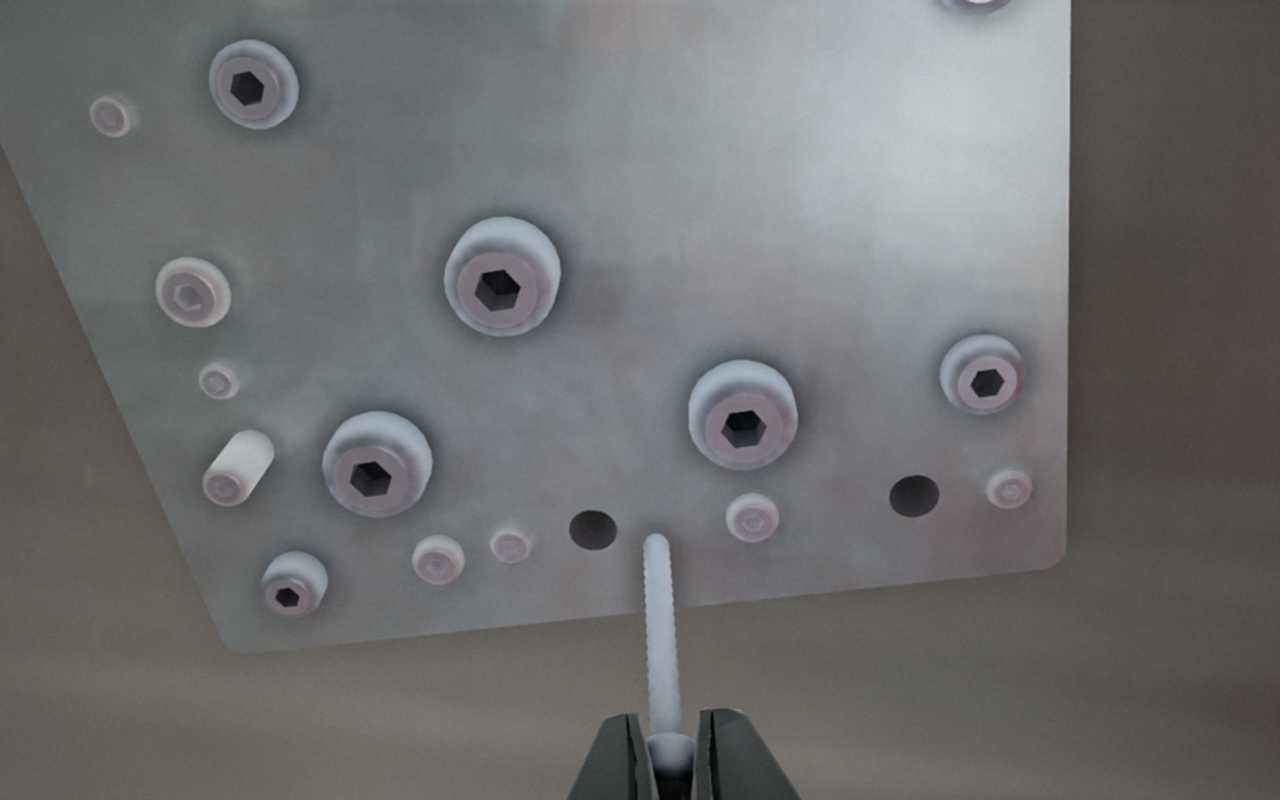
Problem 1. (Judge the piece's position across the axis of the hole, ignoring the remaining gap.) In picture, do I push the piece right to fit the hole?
No
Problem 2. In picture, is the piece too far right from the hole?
Yes
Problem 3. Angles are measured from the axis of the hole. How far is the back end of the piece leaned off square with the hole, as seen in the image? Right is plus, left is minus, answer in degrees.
3°
